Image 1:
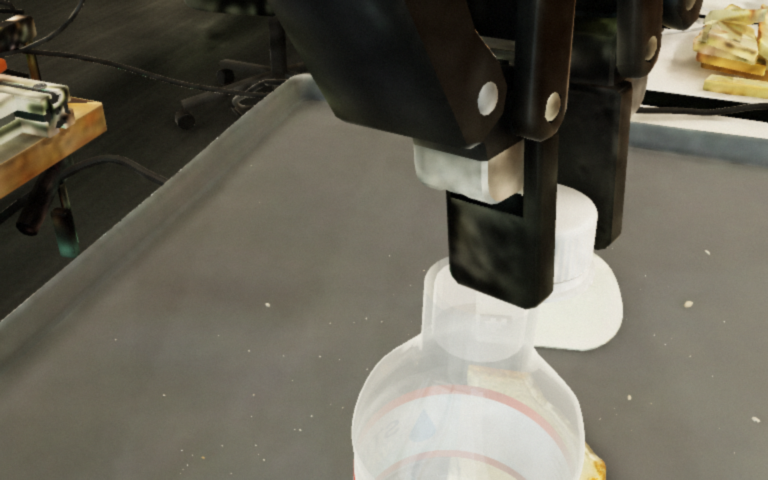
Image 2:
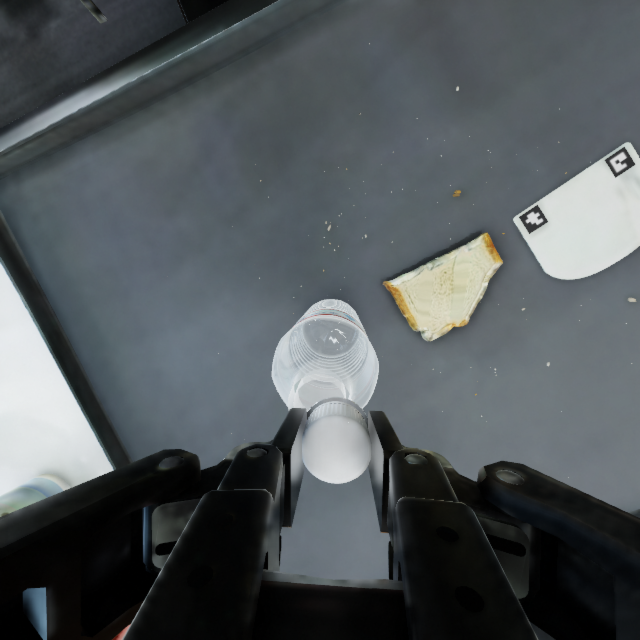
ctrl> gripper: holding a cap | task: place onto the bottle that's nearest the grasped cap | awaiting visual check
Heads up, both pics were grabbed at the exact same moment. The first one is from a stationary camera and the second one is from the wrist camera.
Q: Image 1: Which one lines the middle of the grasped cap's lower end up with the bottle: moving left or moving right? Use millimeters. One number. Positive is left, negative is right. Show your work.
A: Leading end at [532, 269], bottle at [483, 285]
Gap along the axis ≈ 4.7 mm
Pushed straight on, it lands at [529, 286]
Its miss has a component of 46.3 px right
Scale that way ≈ 4.43 px/mm
Offset = 46.3 / 4.43 = 10.5 mm
=> 10.5
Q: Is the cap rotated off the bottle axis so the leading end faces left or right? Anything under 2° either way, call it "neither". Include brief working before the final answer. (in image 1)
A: Leading end at [532, 269]
10 mm back along its center line: [535, 231]
If it were straight, that would be at [538, 232]
The difference has a component of 2.8 px left
At about 4.66 px/mm, that's 2.8 / 4.66 = 0.6 mm
Its rear end leans asin(0.6 / 10) = 3° that way, so its leading end points right
=> right
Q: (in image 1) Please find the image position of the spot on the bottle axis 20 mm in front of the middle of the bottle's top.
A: [491, 210]
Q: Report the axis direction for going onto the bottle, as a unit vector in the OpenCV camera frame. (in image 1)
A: [-0.02, 0.83, 0.55]
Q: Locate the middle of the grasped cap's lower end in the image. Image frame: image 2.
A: [336, 429]
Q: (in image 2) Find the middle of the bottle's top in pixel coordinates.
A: [319, 404]
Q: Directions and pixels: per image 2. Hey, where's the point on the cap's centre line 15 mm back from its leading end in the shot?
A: [335, 448]
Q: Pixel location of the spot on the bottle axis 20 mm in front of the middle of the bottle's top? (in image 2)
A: [315, 429]
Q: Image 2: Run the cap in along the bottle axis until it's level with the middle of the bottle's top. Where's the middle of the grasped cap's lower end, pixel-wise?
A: [336, 423]
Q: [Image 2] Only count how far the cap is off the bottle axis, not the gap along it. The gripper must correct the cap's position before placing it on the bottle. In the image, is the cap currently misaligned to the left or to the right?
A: To the right
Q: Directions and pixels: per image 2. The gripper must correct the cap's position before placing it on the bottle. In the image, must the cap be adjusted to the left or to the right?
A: To the left
